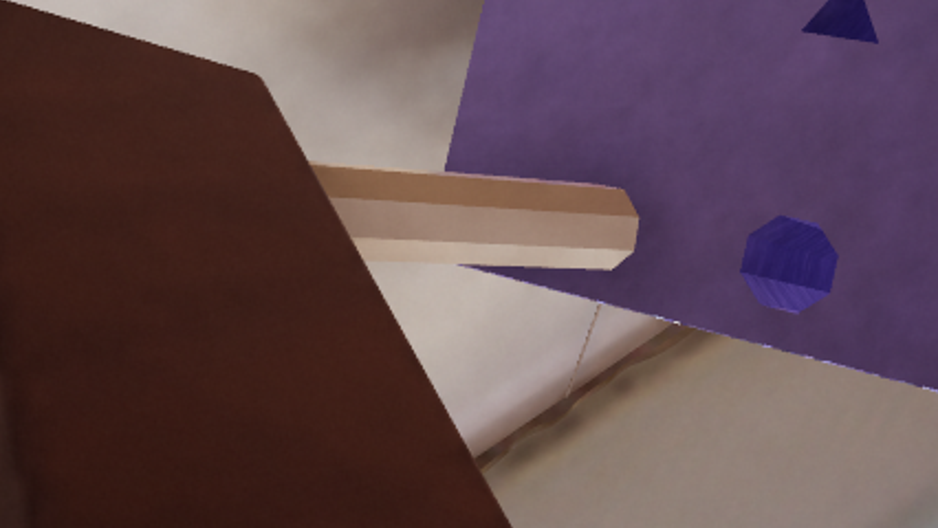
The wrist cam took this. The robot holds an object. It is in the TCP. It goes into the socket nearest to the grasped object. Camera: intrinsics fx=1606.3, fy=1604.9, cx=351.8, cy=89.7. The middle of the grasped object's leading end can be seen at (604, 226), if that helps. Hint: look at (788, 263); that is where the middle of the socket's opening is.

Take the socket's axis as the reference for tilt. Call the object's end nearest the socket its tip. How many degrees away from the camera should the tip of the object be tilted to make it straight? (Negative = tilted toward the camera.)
16°
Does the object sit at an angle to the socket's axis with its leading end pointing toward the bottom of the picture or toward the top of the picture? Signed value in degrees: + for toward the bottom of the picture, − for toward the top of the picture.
-7
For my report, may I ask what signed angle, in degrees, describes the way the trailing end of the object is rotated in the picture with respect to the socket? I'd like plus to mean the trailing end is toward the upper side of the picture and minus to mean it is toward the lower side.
-7°
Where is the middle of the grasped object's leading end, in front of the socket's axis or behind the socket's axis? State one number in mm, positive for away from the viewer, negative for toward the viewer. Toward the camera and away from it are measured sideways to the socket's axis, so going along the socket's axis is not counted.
6.8
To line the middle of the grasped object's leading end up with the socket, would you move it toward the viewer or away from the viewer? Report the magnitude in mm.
6.8 mm toward
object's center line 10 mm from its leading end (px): (519, 221)
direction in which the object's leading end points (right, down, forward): [0.74, 0.09, 0.67]
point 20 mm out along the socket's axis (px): (719, 245)
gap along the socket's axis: 27.6 mm
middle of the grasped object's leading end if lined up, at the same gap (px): (688, 237)
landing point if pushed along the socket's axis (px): (715, 254)
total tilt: 17°
